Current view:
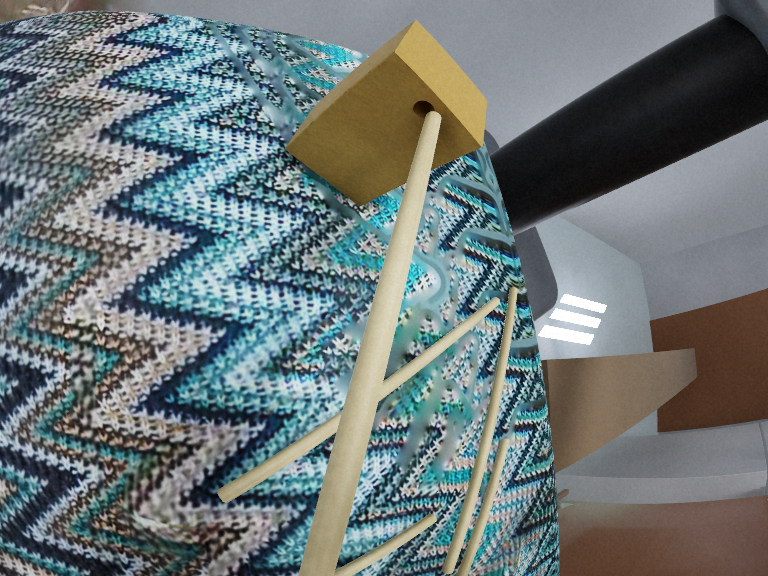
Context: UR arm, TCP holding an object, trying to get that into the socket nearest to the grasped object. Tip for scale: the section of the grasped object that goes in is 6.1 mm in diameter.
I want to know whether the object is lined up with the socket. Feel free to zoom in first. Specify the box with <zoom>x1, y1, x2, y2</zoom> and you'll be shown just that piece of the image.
<zoom>380, 70, 480, 170</zoom>
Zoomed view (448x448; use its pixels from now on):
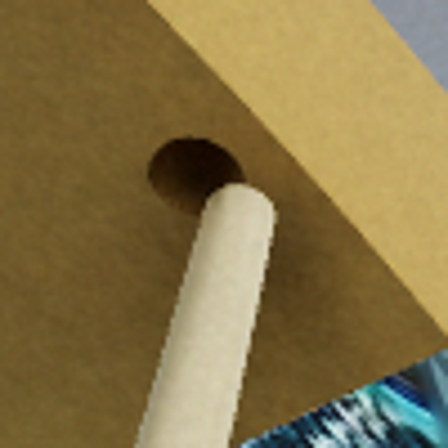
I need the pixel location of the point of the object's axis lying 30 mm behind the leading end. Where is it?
(188, 419)
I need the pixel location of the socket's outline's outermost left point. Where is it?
(148, 163)
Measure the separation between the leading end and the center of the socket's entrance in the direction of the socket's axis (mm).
2.7 mm
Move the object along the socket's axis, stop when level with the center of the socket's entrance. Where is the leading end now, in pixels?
(246, 192)
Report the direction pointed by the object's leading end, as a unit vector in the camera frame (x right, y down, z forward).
[0.23, -0.85, 0.47]
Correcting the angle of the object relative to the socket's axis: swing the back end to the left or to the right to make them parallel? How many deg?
Left, 1°
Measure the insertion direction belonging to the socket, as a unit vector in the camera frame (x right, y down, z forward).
[0.26, -0.87, 0.43]
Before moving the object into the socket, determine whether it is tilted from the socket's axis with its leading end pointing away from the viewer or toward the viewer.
Away
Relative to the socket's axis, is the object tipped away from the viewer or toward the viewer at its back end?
Toward
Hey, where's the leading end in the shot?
(241, 208)
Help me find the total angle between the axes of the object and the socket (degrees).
3°
